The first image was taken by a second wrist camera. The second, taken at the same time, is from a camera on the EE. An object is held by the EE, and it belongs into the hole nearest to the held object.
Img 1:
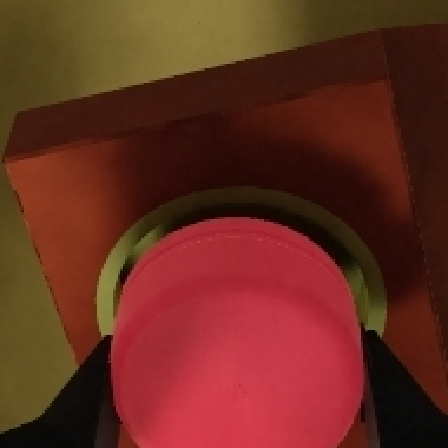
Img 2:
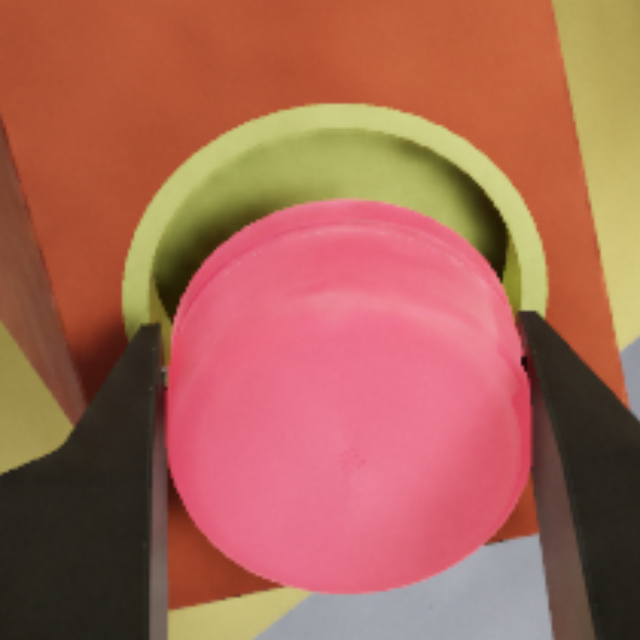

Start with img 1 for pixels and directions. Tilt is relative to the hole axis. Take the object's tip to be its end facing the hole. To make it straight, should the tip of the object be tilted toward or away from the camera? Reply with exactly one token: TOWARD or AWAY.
TOWARD
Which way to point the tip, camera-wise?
Toward the camera.
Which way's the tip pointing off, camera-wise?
Away from the camera.
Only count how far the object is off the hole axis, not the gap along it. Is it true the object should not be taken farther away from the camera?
No
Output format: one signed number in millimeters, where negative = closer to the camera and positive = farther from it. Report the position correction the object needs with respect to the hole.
2
